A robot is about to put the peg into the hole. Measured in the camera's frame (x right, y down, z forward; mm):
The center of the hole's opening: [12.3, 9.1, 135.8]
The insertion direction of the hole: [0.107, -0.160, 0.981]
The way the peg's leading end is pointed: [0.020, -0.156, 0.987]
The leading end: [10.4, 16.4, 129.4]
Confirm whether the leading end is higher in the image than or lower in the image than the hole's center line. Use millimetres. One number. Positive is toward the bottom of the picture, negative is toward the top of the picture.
6.2

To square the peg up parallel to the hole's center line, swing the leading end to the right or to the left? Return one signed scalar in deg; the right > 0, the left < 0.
5.0

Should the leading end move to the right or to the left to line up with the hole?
right
